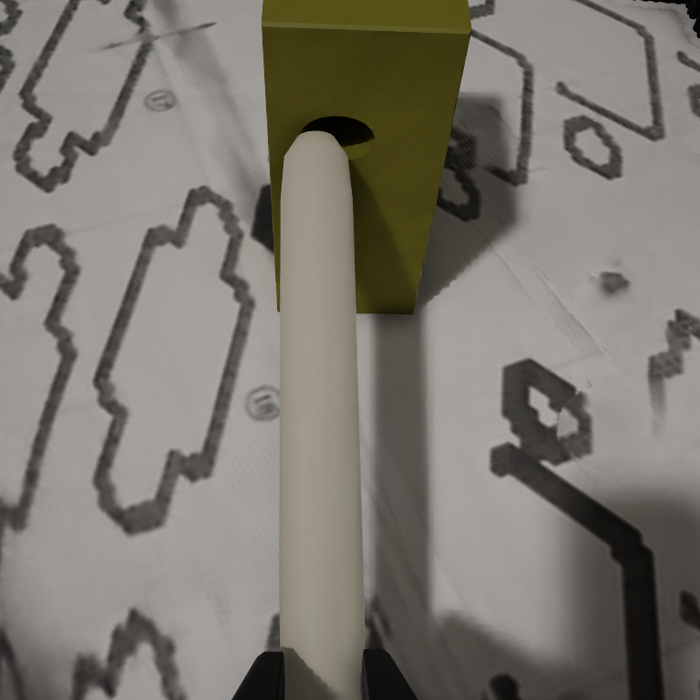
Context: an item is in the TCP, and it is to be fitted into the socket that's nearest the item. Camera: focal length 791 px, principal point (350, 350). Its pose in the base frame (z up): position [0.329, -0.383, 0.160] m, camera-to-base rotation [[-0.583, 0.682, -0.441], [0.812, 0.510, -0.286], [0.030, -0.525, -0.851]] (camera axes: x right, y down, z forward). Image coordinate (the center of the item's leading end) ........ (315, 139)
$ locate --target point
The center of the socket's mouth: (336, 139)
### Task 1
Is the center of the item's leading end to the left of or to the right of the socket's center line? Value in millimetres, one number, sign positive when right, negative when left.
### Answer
-3.8

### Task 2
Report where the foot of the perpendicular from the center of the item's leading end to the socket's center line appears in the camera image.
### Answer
(336, 147)

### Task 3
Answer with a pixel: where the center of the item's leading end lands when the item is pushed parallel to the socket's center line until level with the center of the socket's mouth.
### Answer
(316, 131)

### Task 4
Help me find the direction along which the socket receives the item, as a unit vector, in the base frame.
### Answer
[-0.81, -0.59, 0.00]

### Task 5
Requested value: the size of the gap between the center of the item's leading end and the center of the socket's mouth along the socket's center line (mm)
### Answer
2.0

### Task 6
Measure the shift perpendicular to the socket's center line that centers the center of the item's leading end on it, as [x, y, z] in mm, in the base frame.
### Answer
[-2.2, 3.0, -1.7]

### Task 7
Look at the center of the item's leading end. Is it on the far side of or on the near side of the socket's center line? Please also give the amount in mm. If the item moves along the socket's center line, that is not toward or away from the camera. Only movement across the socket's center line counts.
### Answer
1.7 mm to the near side

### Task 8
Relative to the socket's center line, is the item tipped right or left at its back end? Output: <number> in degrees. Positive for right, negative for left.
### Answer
2

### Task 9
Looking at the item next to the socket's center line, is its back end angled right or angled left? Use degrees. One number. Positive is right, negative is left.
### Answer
2

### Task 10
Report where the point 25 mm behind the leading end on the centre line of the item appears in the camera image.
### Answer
(317, 264)

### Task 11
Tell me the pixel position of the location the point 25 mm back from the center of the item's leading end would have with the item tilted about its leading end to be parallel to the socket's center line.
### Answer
(313, 250)

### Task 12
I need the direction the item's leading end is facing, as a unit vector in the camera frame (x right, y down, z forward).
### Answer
[-0.03, -0.92, 0.38]

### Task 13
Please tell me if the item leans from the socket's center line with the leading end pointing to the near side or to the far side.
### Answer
near side

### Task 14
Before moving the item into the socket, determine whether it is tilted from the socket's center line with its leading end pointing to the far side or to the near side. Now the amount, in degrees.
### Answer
9° to the near side
